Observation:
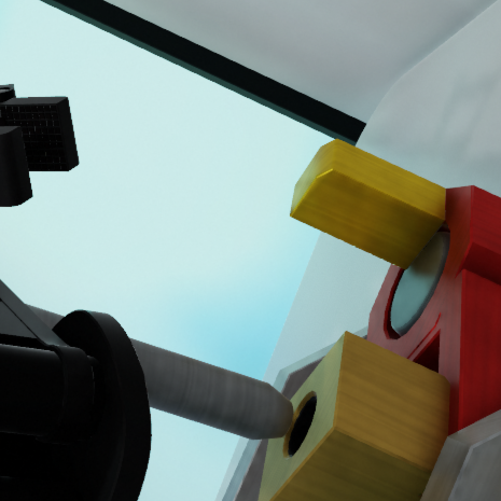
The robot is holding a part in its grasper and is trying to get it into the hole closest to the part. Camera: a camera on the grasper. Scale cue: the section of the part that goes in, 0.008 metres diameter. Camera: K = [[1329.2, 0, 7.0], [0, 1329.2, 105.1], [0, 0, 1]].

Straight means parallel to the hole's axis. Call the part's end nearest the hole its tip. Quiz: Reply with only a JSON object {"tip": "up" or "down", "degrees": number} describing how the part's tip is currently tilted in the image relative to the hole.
{"tip": "up", "degrees": 7}
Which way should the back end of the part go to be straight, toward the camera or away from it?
Away from the camera, by 9°.
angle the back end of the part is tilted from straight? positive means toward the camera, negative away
+9°
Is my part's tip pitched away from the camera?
Yes.
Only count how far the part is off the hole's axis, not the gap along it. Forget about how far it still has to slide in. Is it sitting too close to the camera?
Yes
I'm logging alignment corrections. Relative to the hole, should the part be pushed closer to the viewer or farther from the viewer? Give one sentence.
It should be pushed farther from the viewer.
